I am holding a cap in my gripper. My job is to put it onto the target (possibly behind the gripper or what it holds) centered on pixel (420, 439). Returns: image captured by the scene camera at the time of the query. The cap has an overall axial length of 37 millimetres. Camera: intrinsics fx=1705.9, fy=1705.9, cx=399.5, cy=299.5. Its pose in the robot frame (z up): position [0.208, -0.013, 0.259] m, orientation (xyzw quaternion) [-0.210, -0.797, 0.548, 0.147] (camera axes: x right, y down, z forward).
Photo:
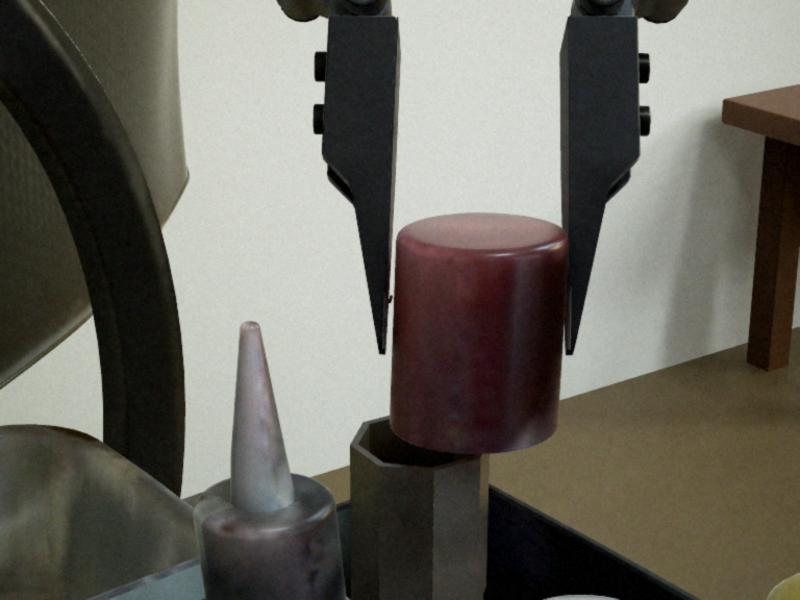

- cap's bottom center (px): (473, 424)
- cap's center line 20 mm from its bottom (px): (475, 320)
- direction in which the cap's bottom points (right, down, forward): [-0.01, 0.96, 0.27]
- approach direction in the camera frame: [0.00, 0.93, 0.36]
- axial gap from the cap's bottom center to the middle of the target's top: 6.0 mm
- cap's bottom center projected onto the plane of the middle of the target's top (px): (473, 454)
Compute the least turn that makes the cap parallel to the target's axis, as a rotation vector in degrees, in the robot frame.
[-4, 3, 0]
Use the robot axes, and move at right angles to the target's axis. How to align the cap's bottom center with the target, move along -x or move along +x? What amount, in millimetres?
5.4 mm +x
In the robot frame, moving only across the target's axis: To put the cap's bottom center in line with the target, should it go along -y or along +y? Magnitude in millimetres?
10.1 mm -y
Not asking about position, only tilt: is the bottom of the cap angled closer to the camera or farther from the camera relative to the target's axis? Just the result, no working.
closer
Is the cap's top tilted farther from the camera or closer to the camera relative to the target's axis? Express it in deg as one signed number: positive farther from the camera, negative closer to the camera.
5.0
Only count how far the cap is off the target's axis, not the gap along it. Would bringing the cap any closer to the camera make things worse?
Yes
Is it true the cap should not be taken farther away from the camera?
No
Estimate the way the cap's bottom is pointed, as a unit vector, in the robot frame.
[0.04, 0.08, -1.00]
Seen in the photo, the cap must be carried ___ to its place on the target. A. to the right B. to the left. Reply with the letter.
B
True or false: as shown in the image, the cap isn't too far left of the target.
True
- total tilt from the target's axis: 5.0°
